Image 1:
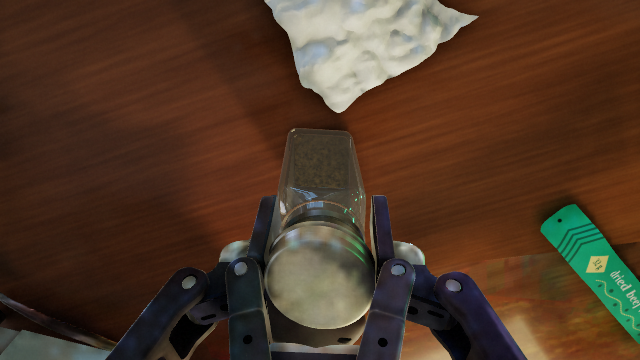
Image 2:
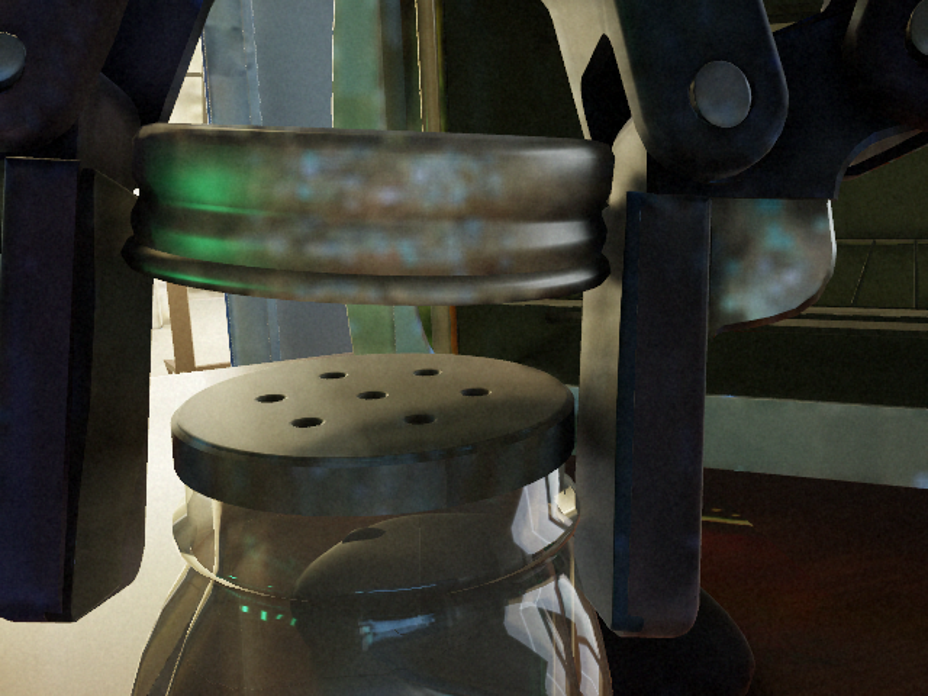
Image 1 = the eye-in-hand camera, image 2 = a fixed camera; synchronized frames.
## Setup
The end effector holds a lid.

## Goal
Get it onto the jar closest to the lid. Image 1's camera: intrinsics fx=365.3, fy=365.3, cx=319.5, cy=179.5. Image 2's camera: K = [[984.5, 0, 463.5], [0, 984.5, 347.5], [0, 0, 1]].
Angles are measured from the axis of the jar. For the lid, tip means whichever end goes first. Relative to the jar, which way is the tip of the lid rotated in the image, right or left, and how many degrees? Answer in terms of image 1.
Right, 4.8 degrees
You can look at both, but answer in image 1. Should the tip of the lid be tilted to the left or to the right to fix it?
The tip should be tilted to the left.
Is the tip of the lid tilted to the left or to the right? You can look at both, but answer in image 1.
The tip is tilted to the right.
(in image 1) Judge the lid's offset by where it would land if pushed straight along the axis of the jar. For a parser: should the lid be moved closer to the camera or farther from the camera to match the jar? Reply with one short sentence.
It should be moved farther from the camera.
